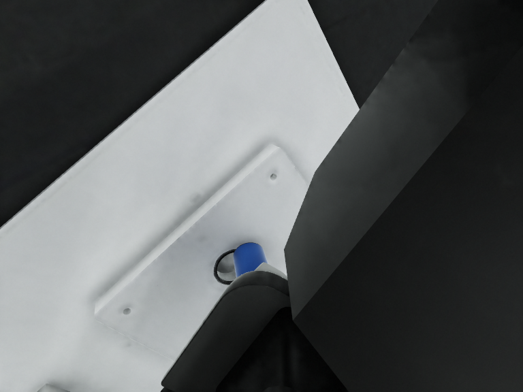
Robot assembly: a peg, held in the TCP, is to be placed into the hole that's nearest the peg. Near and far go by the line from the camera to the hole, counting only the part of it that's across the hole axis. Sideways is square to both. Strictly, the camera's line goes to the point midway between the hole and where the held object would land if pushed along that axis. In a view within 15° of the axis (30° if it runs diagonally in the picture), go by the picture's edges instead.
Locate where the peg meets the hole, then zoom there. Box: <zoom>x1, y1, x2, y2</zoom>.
<zoom>200, 200, 300, 300</zoom>
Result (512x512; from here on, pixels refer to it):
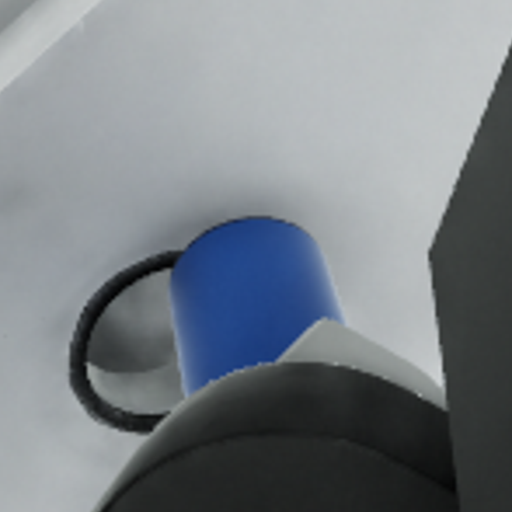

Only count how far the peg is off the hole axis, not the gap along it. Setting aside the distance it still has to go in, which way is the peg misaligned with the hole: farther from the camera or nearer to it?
Nearer

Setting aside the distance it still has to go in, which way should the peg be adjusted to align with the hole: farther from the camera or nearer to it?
Farther

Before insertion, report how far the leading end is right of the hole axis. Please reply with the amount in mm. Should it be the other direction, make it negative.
9.5

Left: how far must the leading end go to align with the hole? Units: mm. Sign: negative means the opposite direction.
9.5

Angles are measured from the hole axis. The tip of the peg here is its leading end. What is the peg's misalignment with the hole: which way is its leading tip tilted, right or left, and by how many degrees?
Right, 13 degrees

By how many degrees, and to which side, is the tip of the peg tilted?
13° to the right
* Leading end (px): (248, 280)
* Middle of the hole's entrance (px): (170, 343)
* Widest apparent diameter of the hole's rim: 177 px
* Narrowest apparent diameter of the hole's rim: 137 px
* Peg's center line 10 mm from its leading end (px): (264, 348)
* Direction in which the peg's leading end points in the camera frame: [-0.19, -0.44, 0.88]
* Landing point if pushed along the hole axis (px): (239, 268)
